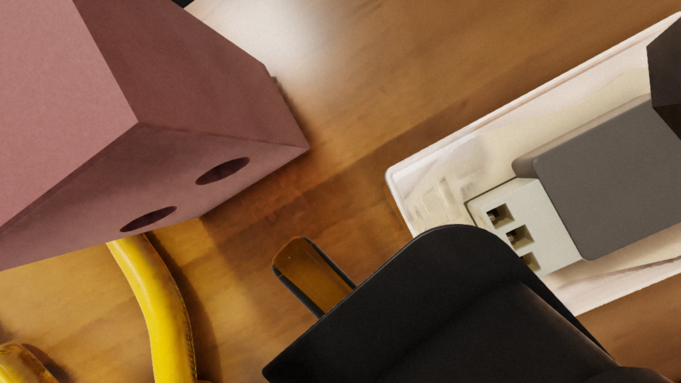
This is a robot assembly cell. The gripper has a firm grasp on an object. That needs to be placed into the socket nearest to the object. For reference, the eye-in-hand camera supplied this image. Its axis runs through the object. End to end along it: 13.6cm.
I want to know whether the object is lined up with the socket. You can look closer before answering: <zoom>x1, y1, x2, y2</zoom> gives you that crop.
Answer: <zoom>160, 100, 390, 330</zoom>
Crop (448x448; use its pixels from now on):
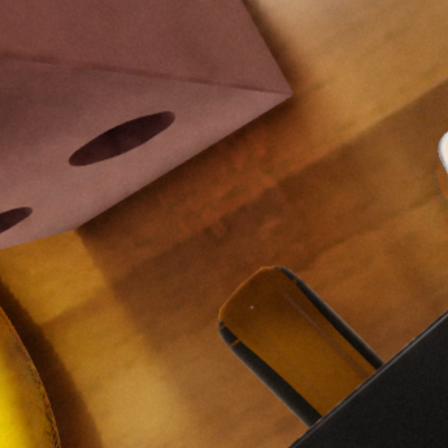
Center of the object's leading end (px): (238, 286)
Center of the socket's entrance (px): (124, 139)
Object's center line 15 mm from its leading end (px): (302, 349)
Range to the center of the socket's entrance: 10.3 cm
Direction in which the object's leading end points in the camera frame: [-0.69, -0.72, -0.07]
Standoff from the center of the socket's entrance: 30.0 mm
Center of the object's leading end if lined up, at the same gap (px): (213, 301)
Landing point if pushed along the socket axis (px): (151, 128)
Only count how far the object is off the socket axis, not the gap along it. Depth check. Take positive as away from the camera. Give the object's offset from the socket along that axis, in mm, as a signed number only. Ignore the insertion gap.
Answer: +1.5
